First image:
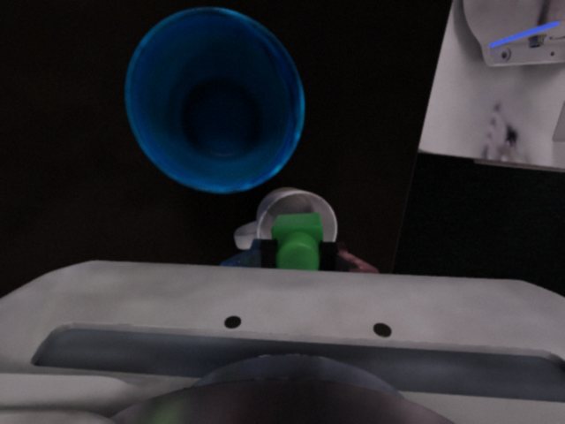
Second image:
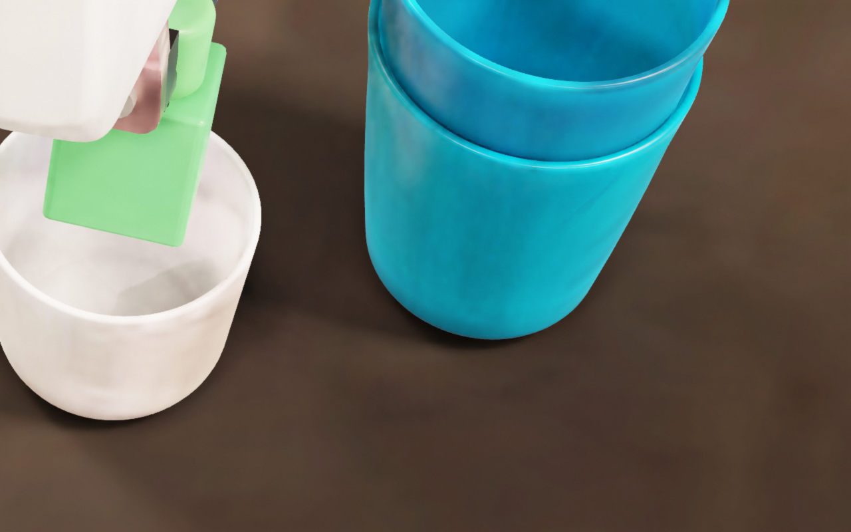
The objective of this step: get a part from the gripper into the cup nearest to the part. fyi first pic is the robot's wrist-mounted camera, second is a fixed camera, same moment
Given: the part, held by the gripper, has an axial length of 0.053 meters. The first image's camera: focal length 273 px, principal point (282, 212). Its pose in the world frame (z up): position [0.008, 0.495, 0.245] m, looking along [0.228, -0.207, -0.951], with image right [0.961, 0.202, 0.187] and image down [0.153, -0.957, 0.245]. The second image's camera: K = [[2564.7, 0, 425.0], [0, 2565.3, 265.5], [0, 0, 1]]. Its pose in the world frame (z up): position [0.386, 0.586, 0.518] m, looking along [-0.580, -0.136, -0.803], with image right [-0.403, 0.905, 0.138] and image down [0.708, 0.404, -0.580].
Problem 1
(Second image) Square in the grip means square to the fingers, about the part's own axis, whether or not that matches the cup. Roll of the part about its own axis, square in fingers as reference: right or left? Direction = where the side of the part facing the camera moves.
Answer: Right

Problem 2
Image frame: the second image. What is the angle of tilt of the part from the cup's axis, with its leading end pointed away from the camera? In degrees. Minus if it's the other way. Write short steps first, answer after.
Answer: If it were straight, the part would be seen about 37° from end-on
It's seen about 52° from end-on
Its tail end leans 52 - 37 = 15° away from the camera, so its leading end points towards the camera
Answer: -15

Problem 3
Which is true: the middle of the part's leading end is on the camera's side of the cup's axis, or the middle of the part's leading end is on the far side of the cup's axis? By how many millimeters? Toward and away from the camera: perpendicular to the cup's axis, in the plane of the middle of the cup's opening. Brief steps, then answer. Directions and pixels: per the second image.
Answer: The second image: leading end at (123, 193), cup at (121, 206)
The first image: leading end at (299, 234), cup at (297, 232)
Let g be the gap along the axis, d the offset away from the second image's camera, and s the offset to the right in the second image
s ≈ 0.3 mm
In the second image it looks 3.0 mm out along the axis: 0.6 g + 0.8 d = 3.0
In the first image it looks 0.3 mm across the axis (right is positive): -0.92 d + 0.39 s = 0.3
Solving: g = 5.3 mm, d = -0.2 mm
Answer: 0.2 mm to the camera's side

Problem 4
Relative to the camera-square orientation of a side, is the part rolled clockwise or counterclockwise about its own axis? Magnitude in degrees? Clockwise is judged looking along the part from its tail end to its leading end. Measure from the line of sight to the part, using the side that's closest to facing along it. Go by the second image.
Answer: 4 degrees clockwise
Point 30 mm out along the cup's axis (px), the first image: (308, 246)
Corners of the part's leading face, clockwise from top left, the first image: (276, 214), (320, 212), (322, 253), (280, 255)
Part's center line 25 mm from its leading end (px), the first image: (298, 245)
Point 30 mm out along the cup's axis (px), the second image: (126, 123)
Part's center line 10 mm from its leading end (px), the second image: (129, 158)
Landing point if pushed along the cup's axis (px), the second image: (122, 207)
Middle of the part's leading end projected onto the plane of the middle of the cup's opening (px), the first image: (297, 231)
